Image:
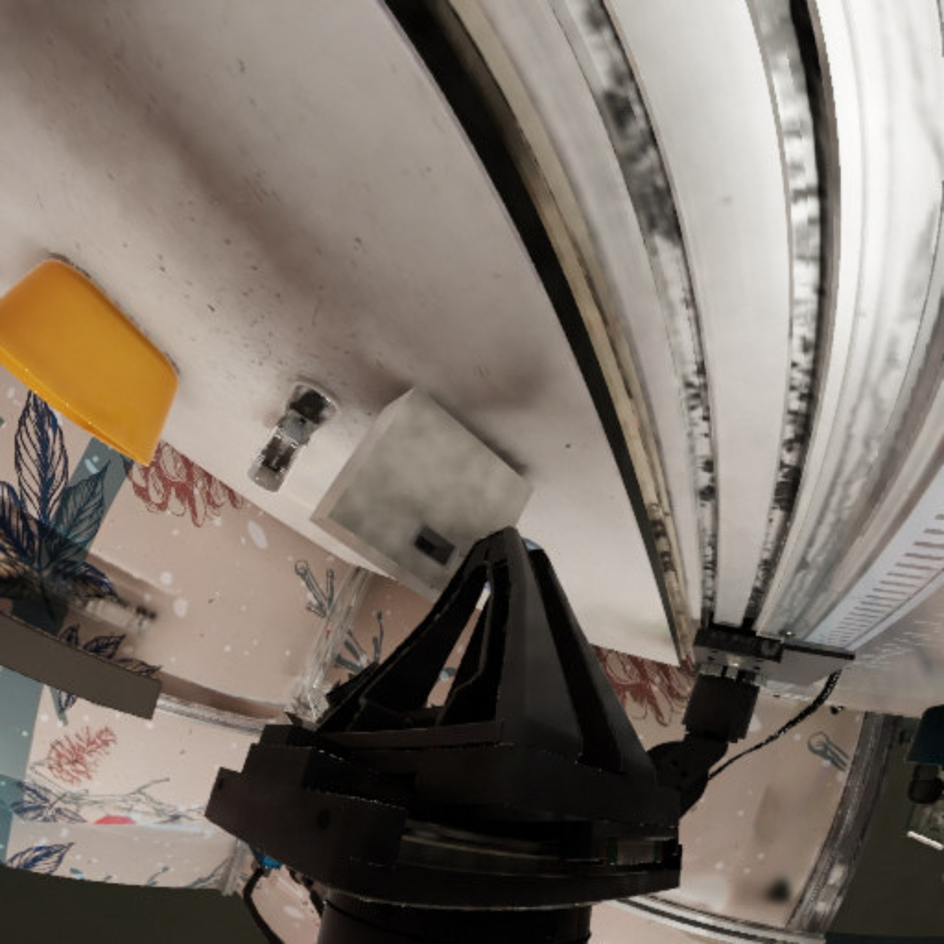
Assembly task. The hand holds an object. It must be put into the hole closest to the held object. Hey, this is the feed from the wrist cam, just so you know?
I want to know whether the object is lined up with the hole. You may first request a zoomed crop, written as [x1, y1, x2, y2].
[370, 480, 560, 670]
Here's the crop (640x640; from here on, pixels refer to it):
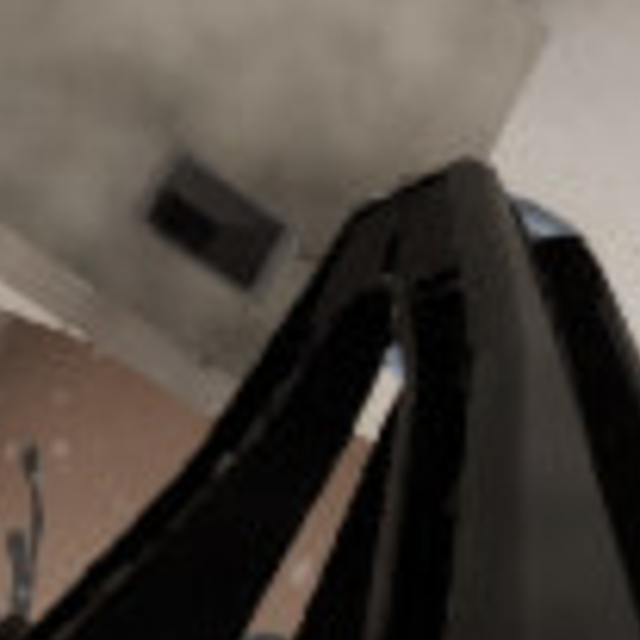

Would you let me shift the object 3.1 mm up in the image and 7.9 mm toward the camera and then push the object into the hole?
Not yet. Tilt the object's back end 6 degrees down in the image and 8 degrees toward the camera, pivoting on its leading end. Twist it 6 degrees clockwise, as seen from its back end. Then make that move, and push it straight in.

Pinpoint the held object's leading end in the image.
(347, 259)

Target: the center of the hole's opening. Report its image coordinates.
(216, 223)

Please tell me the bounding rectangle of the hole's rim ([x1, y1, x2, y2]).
[143, 152, 286, 293]

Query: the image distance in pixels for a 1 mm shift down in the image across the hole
9.2

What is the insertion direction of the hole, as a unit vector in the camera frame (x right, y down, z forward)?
[-0.53, 0.12, 0.84]

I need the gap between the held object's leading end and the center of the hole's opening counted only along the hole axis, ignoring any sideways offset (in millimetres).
14.4 mm

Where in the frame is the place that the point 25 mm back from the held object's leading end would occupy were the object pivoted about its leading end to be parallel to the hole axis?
(497, 268)

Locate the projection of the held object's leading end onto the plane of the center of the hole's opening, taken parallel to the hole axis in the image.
(277, 255)
